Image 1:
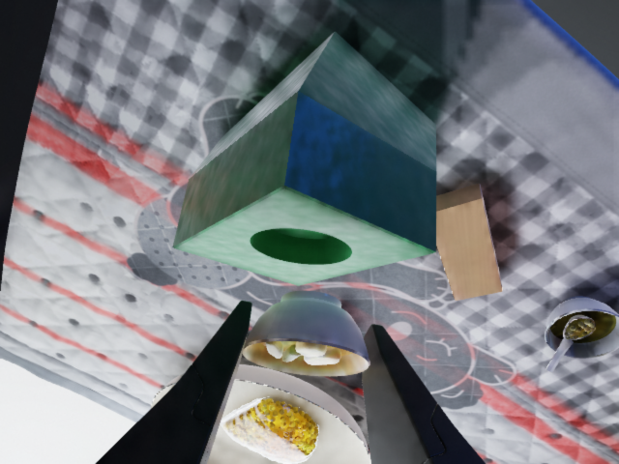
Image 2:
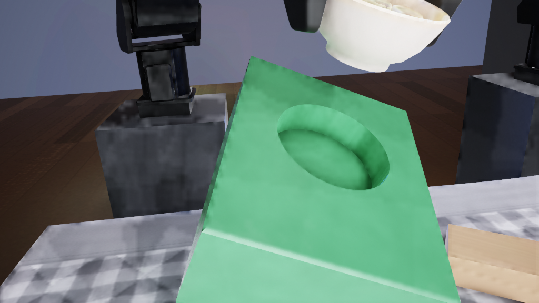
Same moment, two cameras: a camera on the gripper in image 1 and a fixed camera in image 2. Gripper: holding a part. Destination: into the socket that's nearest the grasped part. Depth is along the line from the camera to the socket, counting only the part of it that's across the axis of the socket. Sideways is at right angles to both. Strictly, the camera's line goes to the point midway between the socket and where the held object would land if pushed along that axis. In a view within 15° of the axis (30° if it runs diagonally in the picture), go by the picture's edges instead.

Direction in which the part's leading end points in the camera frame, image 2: [-0.26, 0.80, 0.55]
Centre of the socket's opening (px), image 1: (300, 248)
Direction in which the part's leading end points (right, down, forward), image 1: [0.10, -0.86, 0.50]

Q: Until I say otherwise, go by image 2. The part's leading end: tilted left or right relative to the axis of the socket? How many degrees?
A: Right, 7°

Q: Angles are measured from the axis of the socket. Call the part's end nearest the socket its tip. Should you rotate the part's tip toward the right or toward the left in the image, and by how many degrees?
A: Toward the left, 7°

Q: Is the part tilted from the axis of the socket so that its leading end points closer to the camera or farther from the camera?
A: Closer
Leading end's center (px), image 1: (311, 302)
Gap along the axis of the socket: 25 mm

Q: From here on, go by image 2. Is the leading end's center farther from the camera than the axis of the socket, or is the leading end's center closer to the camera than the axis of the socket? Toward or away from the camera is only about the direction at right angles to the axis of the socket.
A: Farther

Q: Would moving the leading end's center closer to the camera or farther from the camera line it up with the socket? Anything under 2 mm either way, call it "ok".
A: Closer
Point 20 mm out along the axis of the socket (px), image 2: (362, 96)
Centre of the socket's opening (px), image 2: (334, 143)
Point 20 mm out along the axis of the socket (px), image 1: (294, 297)
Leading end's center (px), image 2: (356, 57)
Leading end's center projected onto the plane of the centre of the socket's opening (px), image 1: (318, 237)

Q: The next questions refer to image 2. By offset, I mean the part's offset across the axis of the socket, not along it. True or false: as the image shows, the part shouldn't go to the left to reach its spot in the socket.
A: True

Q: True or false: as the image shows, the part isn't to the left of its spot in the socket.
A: False
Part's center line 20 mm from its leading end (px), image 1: (305, 359)
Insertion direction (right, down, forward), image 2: [-0.32, 0.70, 0.64]
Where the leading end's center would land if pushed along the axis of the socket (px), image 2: (325, 114)
